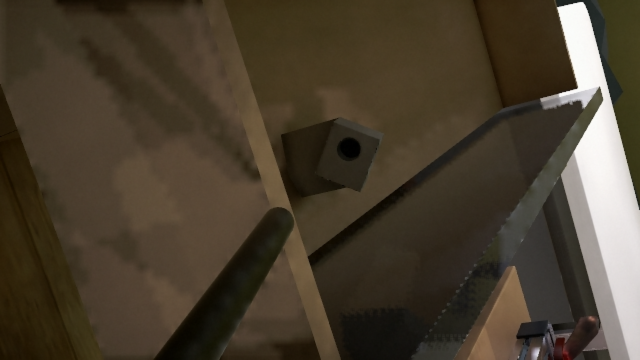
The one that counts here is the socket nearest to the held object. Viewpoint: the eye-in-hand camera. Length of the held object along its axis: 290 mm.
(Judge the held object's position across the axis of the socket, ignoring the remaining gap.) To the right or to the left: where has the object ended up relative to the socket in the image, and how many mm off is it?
To the right, 1.7 mm
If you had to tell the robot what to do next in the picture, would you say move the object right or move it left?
I'd say move it left.
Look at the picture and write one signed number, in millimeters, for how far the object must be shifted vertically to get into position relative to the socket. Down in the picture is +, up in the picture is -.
+2.7 mm
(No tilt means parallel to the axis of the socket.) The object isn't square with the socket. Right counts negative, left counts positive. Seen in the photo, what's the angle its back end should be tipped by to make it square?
3°
